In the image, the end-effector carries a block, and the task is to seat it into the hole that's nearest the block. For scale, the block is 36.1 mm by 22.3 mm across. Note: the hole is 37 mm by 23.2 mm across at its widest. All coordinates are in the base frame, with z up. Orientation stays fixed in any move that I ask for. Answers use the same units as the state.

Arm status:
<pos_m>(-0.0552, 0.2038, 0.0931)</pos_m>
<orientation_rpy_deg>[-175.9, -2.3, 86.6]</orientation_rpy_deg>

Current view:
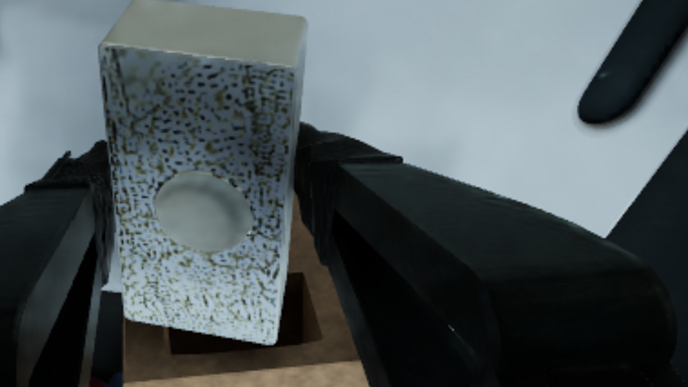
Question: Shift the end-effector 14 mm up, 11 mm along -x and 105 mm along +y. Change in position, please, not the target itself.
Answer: (-0.0110, 0.1050, 0.0140)
